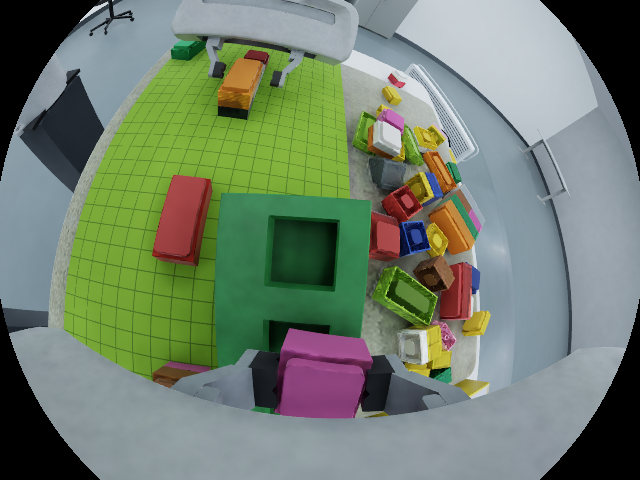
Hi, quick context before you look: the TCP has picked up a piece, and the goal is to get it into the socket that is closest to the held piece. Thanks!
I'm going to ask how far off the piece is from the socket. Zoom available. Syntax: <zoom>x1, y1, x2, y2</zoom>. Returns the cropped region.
<zoom>240, 240, 440, 440</zoom>
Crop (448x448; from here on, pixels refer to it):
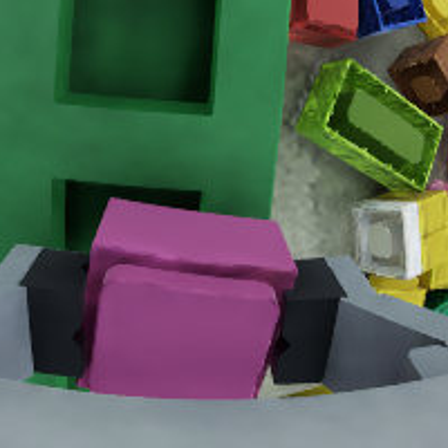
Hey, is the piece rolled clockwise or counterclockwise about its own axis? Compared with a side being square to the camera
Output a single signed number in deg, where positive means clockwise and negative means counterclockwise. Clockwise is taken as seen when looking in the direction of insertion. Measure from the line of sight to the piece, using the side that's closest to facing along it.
8
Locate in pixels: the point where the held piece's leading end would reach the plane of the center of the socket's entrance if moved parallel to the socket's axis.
(180, 256)
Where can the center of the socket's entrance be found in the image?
(124, 253)
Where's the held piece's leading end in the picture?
(181, 280)
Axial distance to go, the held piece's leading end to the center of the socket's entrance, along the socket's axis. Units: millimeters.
11 mm
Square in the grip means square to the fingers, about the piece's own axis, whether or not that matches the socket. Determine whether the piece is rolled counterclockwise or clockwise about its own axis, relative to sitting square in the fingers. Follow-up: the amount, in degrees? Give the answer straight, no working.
Clockwise, 7°
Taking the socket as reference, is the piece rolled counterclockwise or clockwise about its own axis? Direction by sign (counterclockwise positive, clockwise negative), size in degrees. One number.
-5
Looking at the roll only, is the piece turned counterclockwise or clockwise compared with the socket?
Clockwise
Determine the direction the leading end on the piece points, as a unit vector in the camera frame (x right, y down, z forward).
[0.01, 0.00, 1.00]
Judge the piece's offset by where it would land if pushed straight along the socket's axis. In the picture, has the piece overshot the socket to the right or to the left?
It has overshot to the right.
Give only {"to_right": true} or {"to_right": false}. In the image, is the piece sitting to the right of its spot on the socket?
{"to_right": true}
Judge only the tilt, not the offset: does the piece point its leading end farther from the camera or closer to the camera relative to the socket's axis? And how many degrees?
Closer, 2°
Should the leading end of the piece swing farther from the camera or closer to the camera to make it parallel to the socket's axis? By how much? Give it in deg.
Farther, 2°
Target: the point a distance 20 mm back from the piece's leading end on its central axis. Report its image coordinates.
(179, 342)
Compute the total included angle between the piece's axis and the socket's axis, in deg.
2°
